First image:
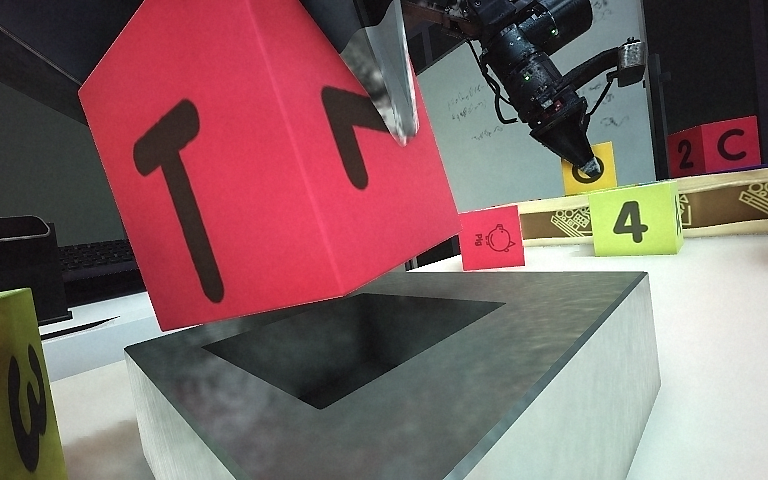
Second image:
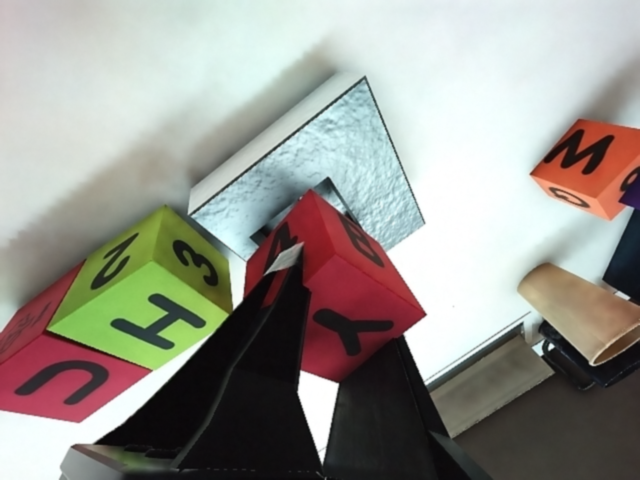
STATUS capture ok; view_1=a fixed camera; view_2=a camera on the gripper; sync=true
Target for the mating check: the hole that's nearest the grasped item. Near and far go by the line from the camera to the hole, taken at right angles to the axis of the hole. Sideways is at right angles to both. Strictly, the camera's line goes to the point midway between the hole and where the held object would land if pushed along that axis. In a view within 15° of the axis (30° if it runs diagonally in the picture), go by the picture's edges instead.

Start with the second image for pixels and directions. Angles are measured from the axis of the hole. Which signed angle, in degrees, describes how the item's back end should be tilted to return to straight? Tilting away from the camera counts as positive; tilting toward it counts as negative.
+6°

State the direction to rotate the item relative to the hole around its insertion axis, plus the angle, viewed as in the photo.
clockwise, 15°

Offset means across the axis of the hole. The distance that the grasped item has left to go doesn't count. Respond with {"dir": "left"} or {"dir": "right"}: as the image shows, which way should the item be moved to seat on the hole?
{"dir": "right"}

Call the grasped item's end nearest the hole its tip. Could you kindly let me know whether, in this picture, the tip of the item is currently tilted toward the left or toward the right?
The tip is tilted toward the right.

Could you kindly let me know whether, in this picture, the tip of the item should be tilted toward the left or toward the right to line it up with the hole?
The tip should be tilted toward the left.
